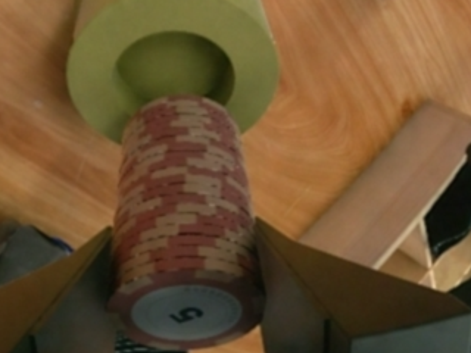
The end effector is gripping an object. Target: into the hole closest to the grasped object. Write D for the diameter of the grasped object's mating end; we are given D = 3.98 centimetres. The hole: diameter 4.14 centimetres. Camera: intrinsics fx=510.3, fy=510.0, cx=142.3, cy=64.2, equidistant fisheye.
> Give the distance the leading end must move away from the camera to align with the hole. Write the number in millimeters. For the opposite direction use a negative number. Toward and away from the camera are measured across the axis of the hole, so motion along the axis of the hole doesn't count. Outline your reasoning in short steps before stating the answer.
Leading end at [181, 142], hole at [173, 83]
Gap along the axis ≈ 10.9 mm
Pushed straight in, it lands at [180, 120]
Its miss has a component of 37.3 px further from the camera
Scale that way ≈ 2.22 px/mm
Offset = 37.3 / 2.22 = 16.8 mm
Answer: -16.8
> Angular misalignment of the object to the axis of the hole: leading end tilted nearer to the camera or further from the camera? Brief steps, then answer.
Leading end at [181, 142]
50 mm back along its center line: [185, 263]
If it were straight, that would be at [186, 273]
The difference has a component of 9.3 px nearer to the camera
At about 1.86 px/mm, that's 9.3 / 1.86 = 5.0 mm
Its back end leans asin(5.0 / 50) = 6° that way, so its leading end points further from the camera
Answer: further
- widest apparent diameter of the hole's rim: 124 px
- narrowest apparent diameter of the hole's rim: 97 px
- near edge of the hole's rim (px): [171, 30]
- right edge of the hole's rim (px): [235, 80]
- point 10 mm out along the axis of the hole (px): [174, 103]
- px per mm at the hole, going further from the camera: 2.4
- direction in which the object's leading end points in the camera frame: [0.04, -0.52, 0.86]
